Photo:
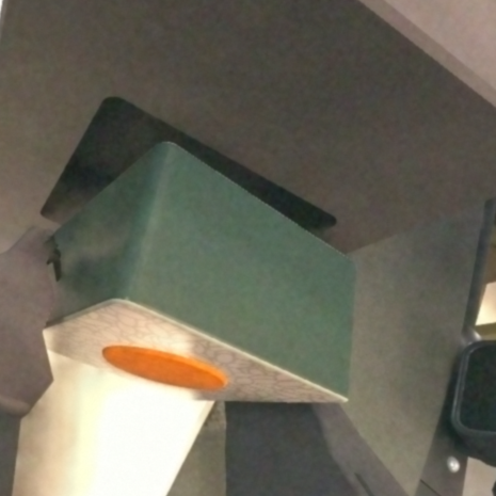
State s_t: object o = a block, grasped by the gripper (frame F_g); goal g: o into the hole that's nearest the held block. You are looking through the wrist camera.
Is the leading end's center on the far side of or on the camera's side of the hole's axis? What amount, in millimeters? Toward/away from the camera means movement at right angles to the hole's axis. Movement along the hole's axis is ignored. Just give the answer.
0 mm
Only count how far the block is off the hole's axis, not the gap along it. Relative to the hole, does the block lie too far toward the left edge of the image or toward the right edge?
It lies too far toward the right edge.
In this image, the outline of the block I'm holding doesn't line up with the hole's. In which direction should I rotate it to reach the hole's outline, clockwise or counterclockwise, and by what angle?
Counterclockwise, 6°.
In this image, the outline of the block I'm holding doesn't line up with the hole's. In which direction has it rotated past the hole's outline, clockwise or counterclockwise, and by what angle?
Clockwise, 6°.
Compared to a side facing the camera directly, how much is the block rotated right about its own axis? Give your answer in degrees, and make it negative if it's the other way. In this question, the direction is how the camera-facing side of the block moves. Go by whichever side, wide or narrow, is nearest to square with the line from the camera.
32
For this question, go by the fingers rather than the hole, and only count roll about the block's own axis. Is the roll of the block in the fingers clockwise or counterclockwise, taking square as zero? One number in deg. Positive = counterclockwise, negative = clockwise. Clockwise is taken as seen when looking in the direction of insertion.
3
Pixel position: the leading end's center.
[193, 242]
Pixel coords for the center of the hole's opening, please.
[169, 217]
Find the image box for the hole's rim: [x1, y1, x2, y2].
[38, 90, 343, 286]
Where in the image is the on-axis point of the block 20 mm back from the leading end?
[166, 358]
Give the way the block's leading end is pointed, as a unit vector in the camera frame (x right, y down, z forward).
[0.24, -0.89, 0.38]
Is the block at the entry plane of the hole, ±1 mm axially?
no
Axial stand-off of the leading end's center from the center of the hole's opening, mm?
4 mm
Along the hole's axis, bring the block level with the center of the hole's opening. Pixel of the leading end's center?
[197, 223]
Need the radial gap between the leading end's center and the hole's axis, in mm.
5 mm
